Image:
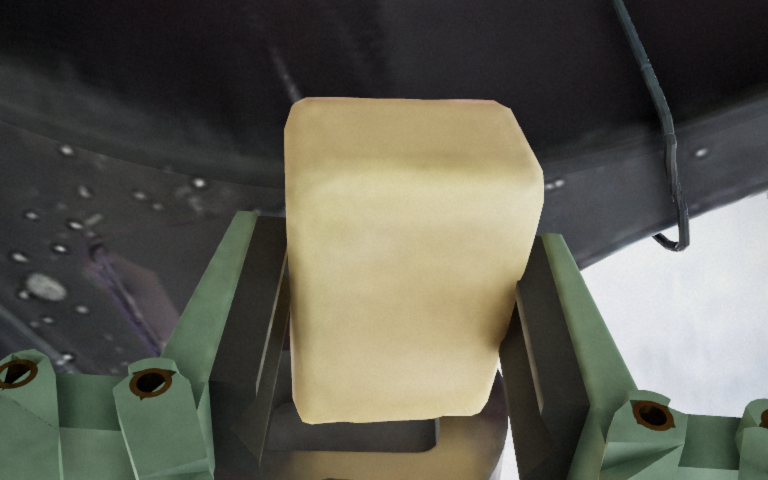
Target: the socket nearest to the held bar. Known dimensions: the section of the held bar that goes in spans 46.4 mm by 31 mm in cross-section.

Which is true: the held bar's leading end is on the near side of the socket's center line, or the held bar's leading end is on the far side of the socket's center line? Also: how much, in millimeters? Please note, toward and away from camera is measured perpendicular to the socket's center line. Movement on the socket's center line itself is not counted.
1.4 mm to the near side
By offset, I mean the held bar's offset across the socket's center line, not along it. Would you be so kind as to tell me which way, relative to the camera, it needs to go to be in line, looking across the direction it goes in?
Away from the camera
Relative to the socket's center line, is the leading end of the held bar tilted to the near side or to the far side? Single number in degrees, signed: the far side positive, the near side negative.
1
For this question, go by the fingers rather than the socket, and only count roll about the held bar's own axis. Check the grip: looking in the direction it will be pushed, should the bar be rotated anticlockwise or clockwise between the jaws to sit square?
It should be rotated clockwise between the jaws.
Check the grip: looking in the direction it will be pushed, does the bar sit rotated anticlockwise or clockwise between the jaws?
It sits rotated anticlockwise between the jaws.
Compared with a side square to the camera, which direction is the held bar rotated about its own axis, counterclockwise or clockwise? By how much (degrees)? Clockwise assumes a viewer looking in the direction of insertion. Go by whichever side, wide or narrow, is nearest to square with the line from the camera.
13 degrees counterclockwise
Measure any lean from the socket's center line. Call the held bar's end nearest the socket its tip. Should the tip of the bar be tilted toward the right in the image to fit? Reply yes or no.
yes
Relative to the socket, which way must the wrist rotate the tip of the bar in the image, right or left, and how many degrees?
Right, 6 degrees
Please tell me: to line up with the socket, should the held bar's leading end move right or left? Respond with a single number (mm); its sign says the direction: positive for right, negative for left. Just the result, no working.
-10.0
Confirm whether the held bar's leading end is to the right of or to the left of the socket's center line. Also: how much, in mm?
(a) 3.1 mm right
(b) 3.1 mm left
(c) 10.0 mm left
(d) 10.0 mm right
d
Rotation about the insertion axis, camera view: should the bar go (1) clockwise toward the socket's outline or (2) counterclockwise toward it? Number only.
1
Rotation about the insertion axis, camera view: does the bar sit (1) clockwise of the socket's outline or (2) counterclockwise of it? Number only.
2
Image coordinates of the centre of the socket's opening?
(346, 398)
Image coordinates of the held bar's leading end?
(385, 377)
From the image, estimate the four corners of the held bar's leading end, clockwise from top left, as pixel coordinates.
(297, 339), (458, 332), (481, 419), (301, 429)
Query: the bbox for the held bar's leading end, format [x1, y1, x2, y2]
[297, 332, 481, 429]
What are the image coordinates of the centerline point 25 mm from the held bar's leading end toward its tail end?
(394, 308)
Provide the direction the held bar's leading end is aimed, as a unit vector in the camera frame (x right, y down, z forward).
[-0.08, 0.75, 0.66]
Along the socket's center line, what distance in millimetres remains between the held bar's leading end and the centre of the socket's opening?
8.9 mm
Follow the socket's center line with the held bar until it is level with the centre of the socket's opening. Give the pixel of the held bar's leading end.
(386, 400)
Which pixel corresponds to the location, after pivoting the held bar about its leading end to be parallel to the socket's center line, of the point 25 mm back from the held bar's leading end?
(383, 307)
